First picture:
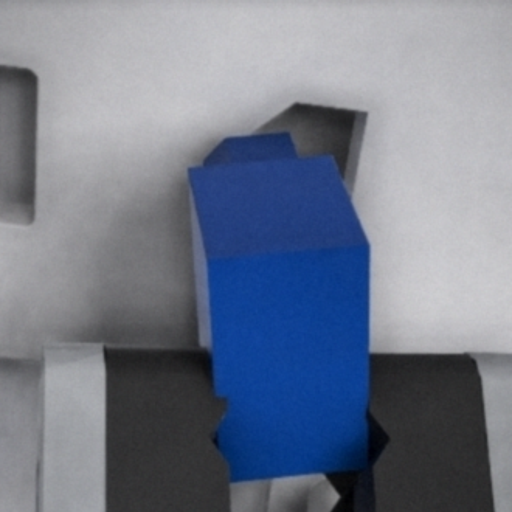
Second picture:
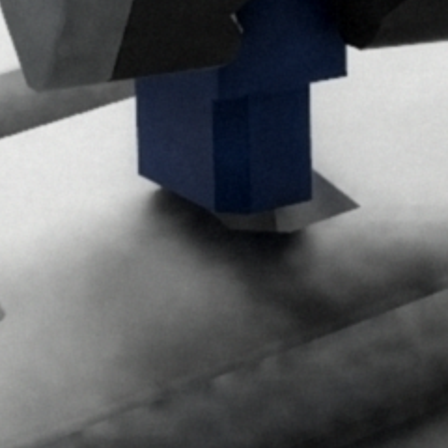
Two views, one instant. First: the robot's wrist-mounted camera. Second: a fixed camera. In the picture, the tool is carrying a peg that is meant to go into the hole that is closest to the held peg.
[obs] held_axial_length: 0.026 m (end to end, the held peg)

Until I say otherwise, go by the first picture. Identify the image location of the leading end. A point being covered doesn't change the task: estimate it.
[249, 217]
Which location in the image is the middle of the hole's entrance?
[297, 194]
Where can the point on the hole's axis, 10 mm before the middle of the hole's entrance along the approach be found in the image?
[293, 252]
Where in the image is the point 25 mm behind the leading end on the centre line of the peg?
[289, 360]
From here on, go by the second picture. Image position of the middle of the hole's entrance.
[256, 182]
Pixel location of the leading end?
[216, 184]
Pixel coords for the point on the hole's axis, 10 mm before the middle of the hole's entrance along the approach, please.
[239, 75]
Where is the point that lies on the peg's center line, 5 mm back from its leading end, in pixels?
[215, 125]
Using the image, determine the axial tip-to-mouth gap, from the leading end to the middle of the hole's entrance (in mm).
2.1 mm
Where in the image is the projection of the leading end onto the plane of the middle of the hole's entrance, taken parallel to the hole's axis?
[220, 206]
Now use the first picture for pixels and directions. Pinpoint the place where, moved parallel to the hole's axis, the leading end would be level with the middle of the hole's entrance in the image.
[250, 205]
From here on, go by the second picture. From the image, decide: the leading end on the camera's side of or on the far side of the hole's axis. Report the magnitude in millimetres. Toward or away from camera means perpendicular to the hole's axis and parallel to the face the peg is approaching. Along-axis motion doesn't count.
camera's side, 3.2 mm
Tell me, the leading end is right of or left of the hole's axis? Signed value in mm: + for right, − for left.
-3.3
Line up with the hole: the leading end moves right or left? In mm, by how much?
right, 3.3 mm
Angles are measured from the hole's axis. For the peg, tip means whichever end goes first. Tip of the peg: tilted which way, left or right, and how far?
7° to the left
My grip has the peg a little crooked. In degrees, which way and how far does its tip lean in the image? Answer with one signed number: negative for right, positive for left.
7°
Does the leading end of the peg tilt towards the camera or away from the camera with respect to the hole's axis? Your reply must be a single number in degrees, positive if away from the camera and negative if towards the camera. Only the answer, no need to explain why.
-9
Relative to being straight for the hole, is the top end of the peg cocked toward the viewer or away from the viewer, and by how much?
Away from the viewer, 9°
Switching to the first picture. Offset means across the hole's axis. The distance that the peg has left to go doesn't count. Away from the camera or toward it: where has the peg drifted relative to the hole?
Away from it
